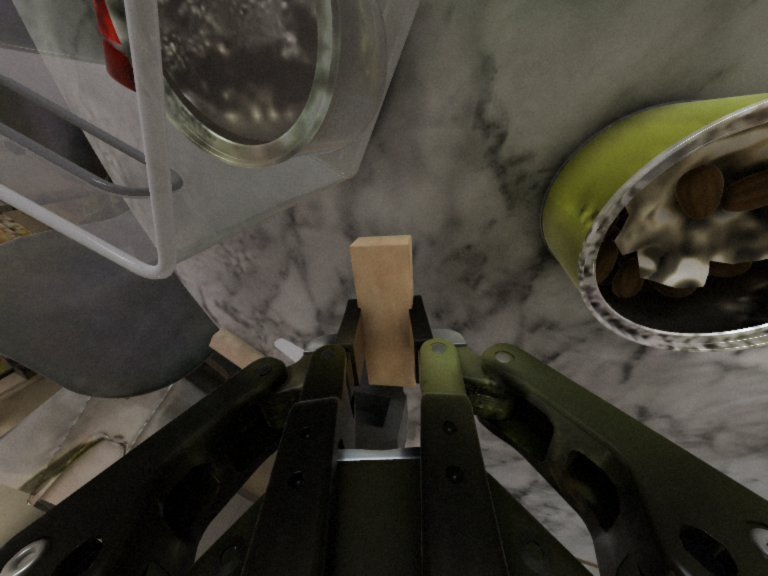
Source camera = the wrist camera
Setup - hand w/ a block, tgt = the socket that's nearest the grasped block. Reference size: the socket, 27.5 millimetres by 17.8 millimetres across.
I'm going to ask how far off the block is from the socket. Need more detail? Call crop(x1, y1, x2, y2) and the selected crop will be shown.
crop(210, 180, 530, 500)
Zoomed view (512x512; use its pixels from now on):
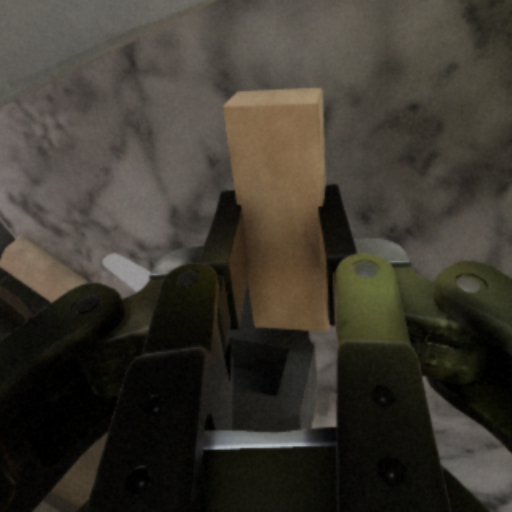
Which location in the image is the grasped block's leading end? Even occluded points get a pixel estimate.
[293, 313]
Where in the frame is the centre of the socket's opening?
[246, 363]
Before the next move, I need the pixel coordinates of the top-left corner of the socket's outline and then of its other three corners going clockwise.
[219, 335], [289, 349], [276, 396], [200, 379]
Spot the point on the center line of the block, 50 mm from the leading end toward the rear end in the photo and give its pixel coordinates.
[281, 183]
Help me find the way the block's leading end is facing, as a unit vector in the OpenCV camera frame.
[0.08, 0.91, 0.41]
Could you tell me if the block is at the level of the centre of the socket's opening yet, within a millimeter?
no
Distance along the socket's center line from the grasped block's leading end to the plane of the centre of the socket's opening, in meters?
0.0175 m
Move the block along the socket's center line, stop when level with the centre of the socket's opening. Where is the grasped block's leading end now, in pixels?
[296, 346]
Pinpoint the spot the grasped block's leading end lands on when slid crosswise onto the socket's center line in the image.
[239, 331]
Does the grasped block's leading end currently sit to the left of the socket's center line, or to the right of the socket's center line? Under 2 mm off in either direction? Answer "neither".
right
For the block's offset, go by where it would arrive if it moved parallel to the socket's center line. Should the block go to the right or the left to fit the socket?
It should go to the left.
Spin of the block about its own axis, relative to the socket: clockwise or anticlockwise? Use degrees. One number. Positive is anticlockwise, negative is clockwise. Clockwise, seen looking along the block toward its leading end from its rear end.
7
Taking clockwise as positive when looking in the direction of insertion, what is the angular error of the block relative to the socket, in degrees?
-7°
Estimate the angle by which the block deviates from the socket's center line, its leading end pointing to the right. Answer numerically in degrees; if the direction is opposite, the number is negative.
-1
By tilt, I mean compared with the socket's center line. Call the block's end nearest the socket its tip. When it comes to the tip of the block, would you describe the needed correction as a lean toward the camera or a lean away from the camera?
Away
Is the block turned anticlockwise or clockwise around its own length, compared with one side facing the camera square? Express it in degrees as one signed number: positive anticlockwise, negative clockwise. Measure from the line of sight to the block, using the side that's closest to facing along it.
-11
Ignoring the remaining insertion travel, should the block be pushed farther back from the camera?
No.
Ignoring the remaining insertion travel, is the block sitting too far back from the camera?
Yes.
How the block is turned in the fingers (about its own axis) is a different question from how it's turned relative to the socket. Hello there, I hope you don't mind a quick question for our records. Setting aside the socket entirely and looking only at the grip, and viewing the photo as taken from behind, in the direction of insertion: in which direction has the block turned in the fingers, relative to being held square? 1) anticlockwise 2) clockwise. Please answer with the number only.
2
